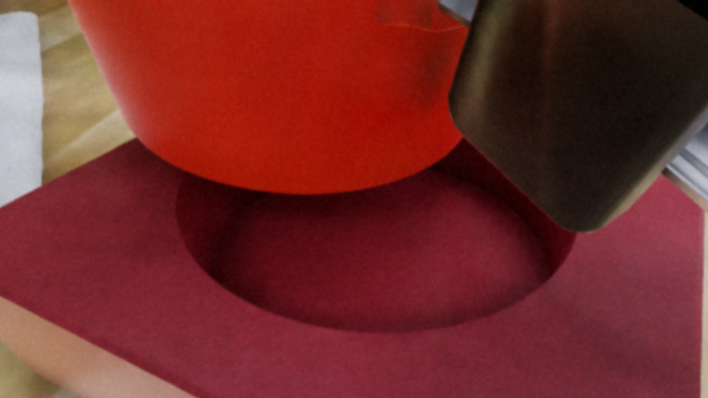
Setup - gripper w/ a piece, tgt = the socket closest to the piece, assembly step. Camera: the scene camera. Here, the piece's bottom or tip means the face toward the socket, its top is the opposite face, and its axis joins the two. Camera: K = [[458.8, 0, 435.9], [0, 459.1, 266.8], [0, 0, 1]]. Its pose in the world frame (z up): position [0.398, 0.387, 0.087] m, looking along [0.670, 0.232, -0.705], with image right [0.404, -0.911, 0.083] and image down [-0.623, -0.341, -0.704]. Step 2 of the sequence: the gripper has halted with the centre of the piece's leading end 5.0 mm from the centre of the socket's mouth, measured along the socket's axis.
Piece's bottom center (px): (310, 92)
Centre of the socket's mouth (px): (387, 177)
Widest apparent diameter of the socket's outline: 403 px
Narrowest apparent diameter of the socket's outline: 239 px
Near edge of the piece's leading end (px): (306, 199)
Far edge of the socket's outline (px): (373, 92)
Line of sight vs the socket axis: 56°
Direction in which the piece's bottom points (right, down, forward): [-0.13, 0.66, 0.74]
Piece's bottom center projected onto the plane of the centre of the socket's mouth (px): (312, 113)
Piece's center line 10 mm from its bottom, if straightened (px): (304, 43)
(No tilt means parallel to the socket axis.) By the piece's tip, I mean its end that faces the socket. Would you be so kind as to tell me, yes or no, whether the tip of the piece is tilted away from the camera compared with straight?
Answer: Yes
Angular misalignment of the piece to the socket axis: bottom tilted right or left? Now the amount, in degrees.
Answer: 2° left
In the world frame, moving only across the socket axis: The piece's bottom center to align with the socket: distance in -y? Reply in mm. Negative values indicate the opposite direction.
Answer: +25.9
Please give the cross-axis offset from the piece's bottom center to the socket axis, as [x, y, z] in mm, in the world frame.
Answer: [-13.4, -25.9, 0.0]
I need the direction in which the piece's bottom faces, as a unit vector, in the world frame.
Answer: [0.03, 0.07, -1.00]
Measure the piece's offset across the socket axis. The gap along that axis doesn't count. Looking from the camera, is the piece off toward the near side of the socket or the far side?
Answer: Far side
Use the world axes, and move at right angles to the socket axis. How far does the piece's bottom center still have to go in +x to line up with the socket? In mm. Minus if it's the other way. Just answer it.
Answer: -13.4
